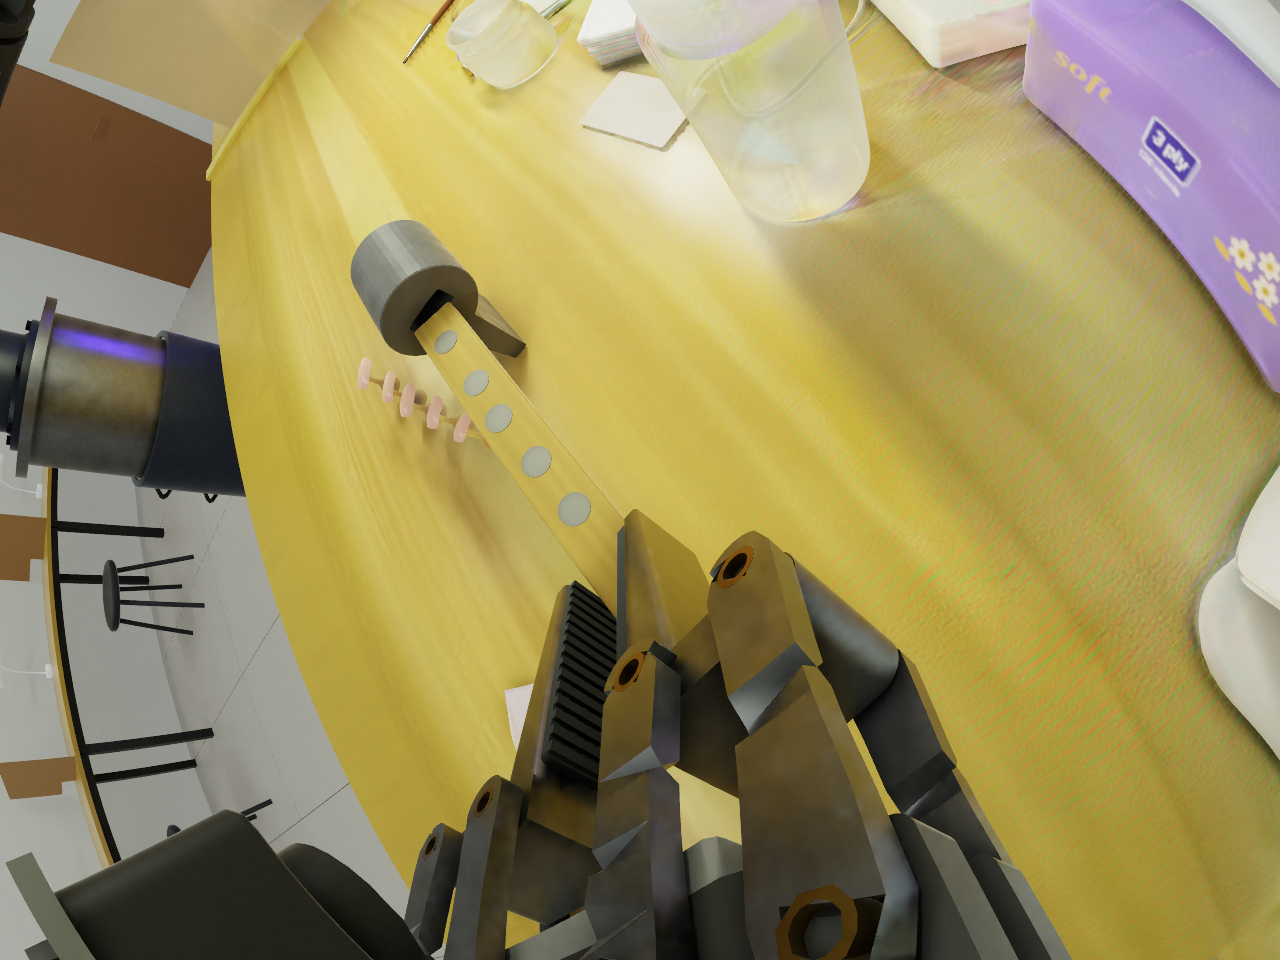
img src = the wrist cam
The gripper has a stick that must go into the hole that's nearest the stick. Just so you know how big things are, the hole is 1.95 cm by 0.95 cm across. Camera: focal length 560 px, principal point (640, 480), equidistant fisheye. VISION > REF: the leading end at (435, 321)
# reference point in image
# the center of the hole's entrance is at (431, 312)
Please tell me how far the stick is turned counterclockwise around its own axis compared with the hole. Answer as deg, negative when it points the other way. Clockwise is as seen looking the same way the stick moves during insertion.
-16

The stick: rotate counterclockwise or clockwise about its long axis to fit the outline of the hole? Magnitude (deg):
16 degrees counterclockwise

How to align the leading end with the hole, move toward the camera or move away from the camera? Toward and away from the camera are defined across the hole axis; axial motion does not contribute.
Toward

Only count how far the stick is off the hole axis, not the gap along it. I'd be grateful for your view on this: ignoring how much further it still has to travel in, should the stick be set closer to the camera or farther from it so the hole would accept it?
closer

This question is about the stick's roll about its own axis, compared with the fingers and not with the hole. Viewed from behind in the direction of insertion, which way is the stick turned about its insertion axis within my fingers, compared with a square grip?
Clockwise

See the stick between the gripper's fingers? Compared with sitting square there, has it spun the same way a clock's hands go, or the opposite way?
It has spun the same way as a clock's hands, by 14°.

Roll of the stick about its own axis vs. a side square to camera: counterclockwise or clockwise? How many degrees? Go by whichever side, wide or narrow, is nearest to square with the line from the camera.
8 degrees counterclockwise

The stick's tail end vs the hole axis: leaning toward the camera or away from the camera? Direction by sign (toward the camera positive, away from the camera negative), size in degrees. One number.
2

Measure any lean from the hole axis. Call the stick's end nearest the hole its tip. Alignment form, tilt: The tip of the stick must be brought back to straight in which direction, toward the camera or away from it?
The tip must be brought back 2° toward the camera.

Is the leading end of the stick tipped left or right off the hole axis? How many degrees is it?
0 degrees

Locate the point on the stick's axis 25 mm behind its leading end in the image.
(462, 358)

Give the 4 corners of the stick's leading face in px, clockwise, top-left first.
(412, 332), (448, 300), (458, 311), (424, 342)

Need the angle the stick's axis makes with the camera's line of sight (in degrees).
40

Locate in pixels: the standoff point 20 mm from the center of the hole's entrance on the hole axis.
(452, 342)

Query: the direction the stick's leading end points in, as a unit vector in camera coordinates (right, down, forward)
[-0.60, -0.69, 0.41]

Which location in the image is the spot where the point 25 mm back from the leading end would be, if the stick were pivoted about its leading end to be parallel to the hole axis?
(463, 359)

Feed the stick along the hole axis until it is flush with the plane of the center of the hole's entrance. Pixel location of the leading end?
(433, 318)

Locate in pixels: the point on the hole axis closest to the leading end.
(433, 315)

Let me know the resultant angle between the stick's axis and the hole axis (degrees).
2
